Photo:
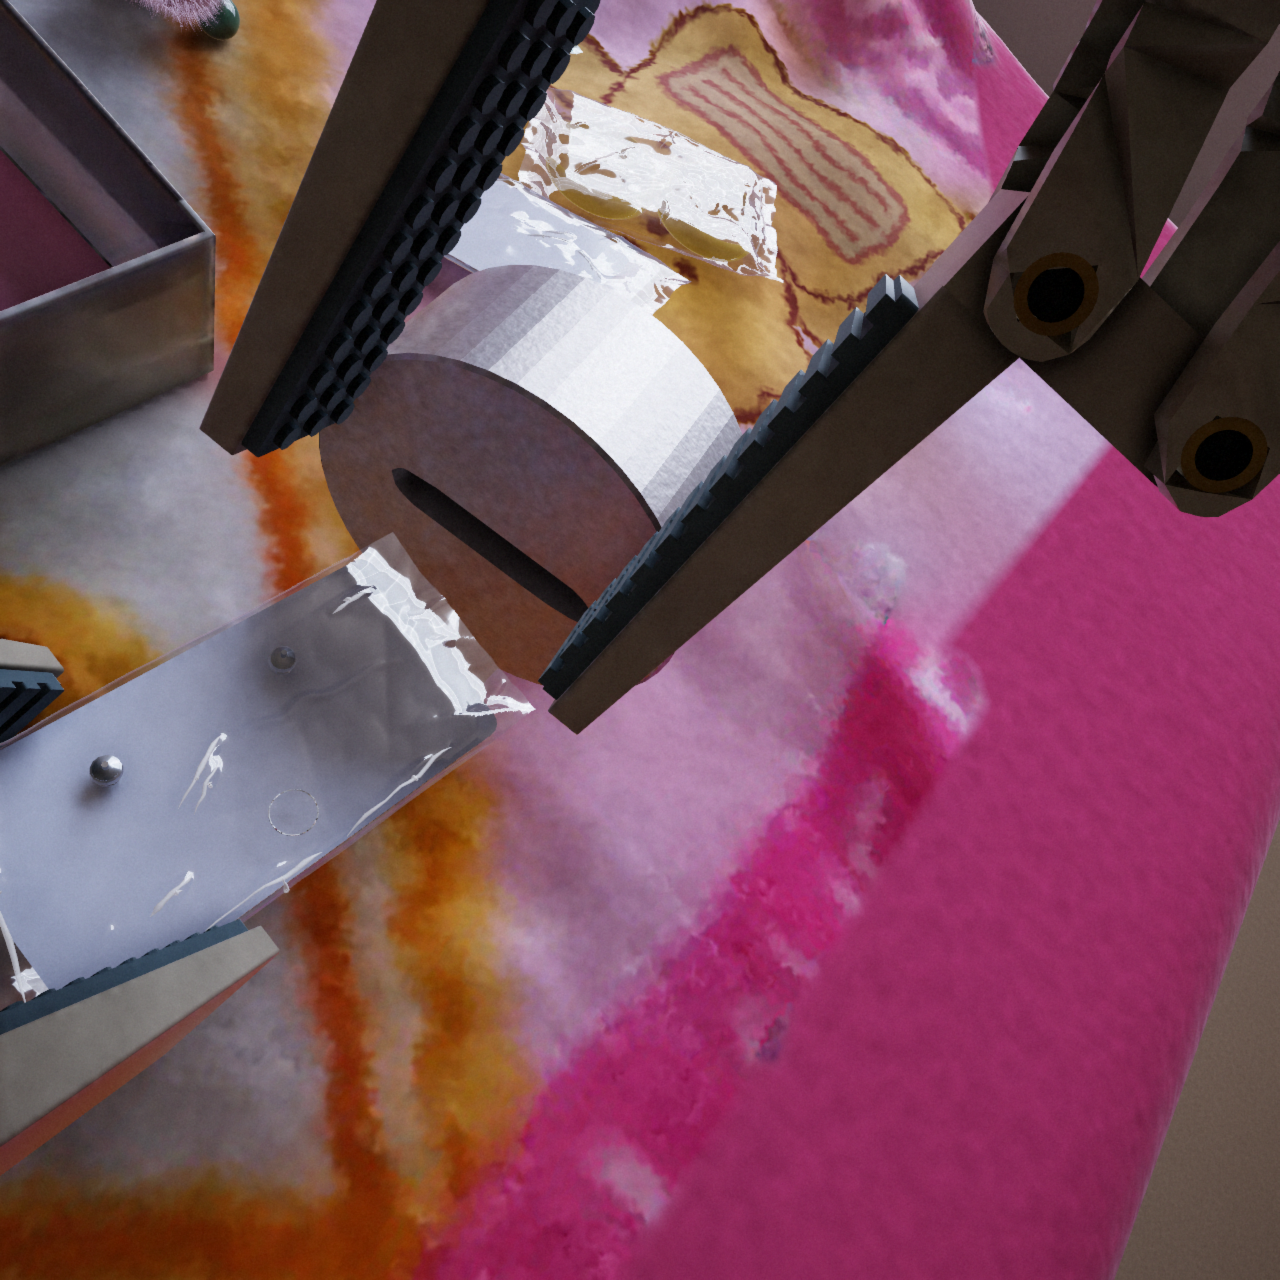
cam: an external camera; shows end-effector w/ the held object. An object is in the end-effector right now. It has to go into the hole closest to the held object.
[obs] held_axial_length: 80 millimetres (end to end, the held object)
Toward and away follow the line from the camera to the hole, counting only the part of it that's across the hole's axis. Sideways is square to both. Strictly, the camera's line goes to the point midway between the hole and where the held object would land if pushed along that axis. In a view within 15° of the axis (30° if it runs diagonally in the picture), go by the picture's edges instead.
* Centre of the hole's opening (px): (492, 547)
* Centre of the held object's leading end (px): (463, 620)
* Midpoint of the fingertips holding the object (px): (97, 847)
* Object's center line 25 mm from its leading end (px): (334, 699)
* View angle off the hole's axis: 55.6°
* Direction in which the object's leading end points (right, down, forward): [0.67, -0.49, 0.56]
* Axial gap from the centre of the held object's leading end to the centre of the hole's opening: 7.8 mm
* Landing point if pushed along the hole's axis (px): (489, 589)
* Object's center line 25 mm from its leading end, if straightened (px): (370, 731)
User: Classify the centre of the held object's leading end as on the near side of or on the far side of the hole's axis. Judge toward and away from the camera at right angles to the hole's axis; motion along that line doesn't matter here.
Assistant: Far side
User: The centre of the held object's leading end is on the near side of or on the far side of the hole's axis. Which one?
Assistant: Far side
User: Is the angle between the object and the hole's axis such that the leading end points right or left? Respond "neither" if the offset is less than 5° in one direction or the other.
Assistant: Right
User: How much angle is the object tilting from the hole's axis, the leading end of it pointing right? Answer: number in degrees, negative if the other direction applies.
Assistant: 16.6
